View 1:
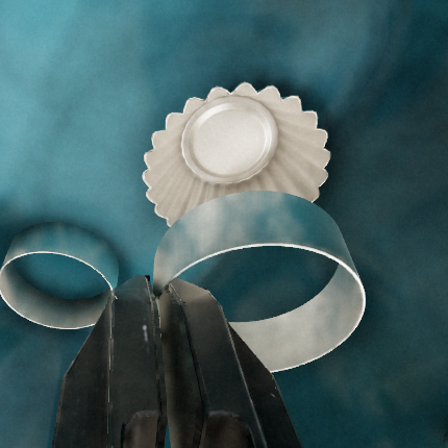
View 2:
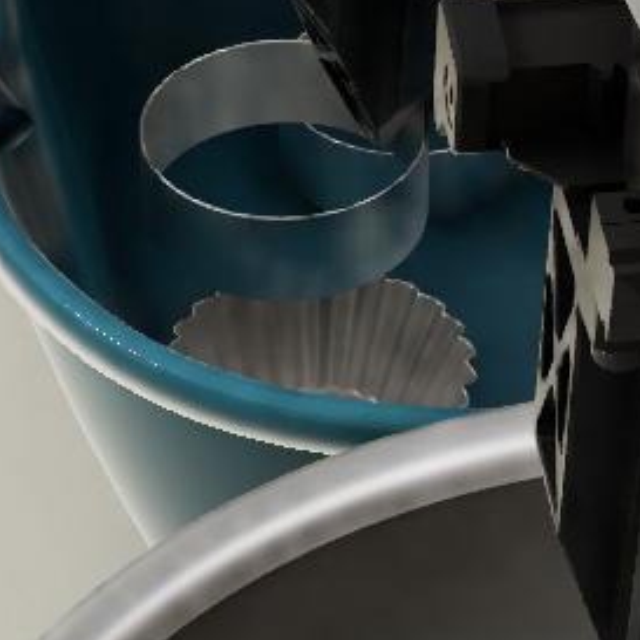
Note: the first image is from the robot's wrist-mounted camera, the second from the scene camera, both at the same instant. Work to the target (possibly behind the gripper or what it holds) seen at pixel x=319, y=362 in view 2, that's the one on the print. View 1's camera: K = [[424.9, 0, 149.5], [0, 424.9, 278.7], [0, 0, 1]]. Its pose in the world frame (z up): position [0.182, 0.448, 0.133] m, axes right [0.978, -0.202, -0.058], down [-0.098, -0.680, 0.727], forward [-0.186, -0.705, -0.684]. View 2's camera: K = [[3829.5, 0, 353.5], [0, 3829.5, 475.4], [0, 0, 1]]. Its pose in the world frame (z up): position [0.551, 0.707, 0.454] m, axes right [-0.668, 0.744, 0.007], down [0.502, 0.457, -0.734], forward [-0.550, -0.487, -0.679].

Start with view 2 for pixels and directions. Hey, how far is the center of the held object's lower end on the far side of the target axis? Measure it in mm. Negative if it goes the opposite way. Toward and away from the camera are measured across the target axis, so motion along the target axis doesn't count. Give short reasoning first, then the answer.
View 2: leading end at (285, 208), target at (319, 362)
View 1: leading end at (245, 267), target at (234, 177)
Let g be the gap along the axis, d the offset away from view 2's camera, and s the offset to the right in view 2
s ≈ -5.7 mm
In view 2 it looks 25.5 mm out along the axis: 0.75 g + 0.66 d = 25.5
In view 1 it looks -0.1 mm across the axis (right is positive): -0.77 d - 0.64 s = -0.1
Solving: g = 29.7 mm, d = 4.9 mm
So: 4.9

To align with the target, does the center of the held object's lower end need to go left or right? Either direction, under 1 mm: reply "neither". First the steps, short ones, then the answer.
Leading end at (285, 208), target at (319, 362)
Gap along the axis ≈ 29.7 mm
Pushed straight on, it lands at (286, 344)
Its miss has a component of 33.2 px left
Scale that way ≈ 5.84 px/mm
Offset = 33.2 / 5.84 = 5.7 mm
So: right

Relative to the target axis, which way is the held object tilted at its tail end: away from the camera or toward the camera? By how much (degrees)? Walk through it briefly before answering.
Leading end at (285, 208)
10 mm back along its center line: (284, 161)
If it were straight, that would be at (285, 161)
The difference has a component of 0.4 px toward the camera
At about 3.76 px/mm, that's 0.4 / 3.76 = 0.1 mm
Its tail end leans asin(0.1 / 10) = 1° that way, so its leading end points away from the camera
So: 1° toward

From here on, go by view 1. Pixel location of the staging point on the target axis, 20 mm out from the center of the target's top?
(239, 221)

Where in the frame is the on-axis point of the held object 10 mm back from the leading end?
(250, 296)

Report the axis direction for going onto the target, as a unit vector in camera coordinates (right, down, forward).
[0.06, -0.73, 0.68]

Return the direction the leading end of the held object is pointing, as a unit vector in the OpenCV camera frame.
[0.04, -0.73, 0.69]

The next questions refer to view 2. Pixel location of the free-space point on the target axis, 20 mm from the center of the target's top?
(319, 272)

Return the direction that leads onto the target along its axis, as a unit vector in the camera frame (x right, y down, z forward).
[-0.01, 0.73, 0.68]

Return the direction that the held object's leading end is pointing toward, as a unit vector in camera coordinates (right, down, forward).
[0.01, 0.73, 0.69]

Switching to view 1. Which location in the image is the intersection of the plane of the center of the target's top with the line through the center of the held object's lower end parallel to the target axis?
(236, 198)
